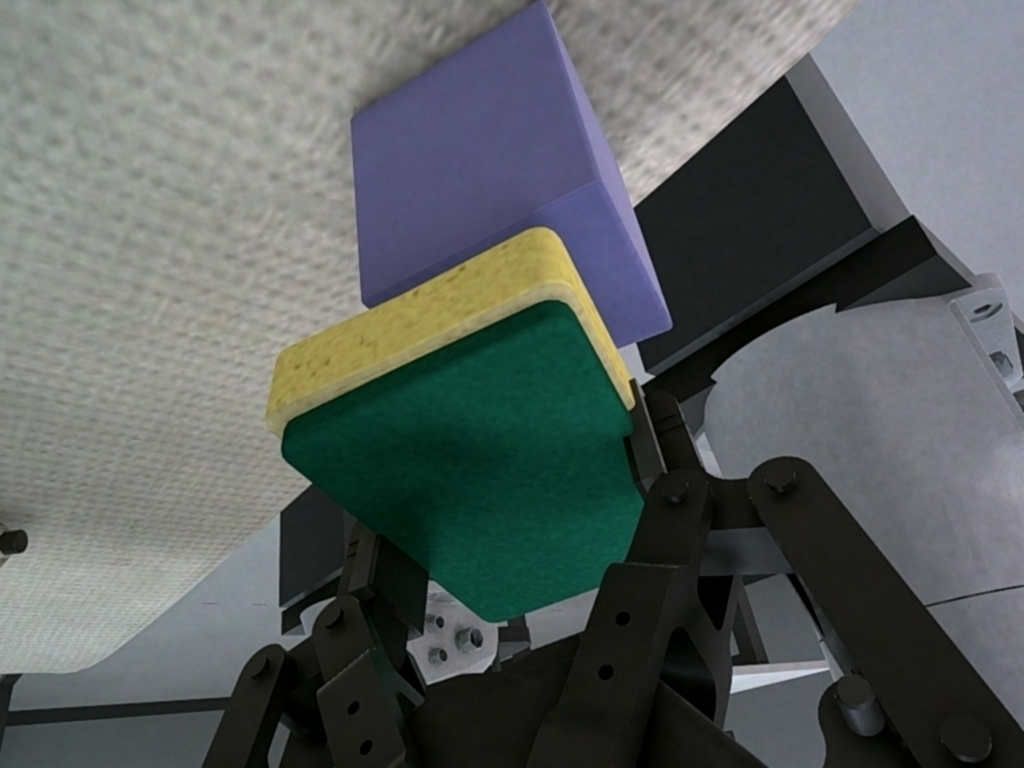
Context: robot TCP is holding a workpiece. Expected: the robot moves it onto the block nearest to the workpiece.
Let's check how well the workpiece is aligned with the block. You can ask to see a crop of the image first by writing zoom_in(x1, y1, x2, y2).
zoom_in(180, 100, 790, 710)
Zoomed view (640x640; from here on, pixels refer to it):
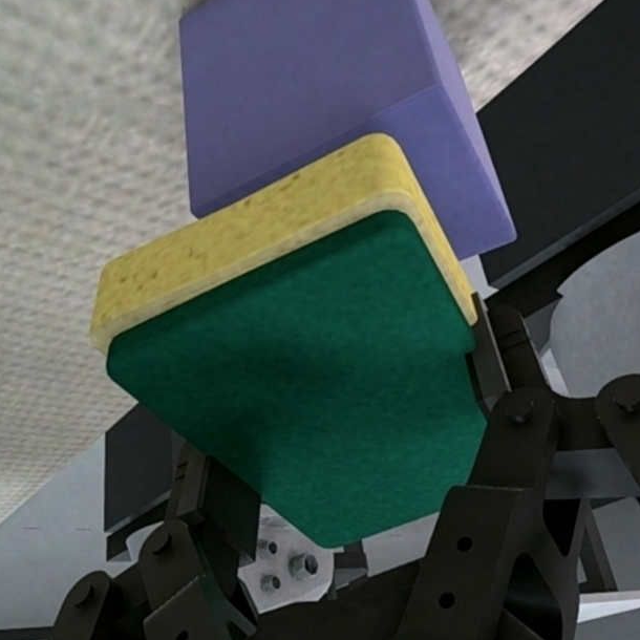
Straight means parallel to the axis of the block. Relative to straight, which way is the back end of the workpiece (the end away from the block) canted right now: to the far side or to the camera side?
Camera side
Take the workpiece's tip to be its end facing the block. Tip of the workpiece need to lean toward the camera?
Yes
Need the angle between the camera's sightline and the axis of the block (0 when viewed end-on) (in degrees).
55
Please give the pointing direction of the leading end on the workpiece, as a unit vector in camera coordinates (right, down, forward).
[-0.11, -0.70, 0.71]
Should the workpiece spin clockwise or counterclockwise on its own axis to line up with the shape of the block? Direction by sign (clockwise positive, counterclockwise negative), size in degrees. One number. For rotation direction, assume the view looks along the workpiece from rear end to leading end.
-1
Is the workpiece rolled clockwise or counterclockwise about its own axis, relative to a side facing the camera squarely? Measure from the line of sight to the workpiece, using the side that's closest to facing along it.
Counterclockwise
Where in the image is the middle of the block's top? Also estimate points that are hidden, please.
[365, 226]
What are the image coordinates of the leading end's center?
[339, 336]
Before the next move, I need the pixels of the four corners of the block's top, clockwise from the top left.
[176, 209], [444, 85], [520, 241], [313, 319]
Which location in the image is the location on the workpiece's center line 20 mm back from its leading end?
[348, 397]
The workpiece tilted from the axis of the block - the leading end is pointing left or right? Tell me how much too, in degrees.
1° right
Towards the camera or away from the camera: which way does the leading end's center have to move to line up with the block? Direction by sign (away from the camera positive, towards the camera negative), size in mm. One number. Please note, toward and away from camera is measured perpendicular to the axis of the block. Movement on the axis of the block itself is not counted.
-4.7
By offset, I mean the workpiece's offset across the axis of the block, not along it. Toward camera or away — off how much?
4.7 mm away from the camera.
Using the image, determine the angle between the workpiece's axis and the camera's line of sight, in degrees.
48
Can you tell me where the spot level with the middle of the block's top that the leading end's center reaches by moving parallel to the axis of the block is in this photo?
[323, 244]
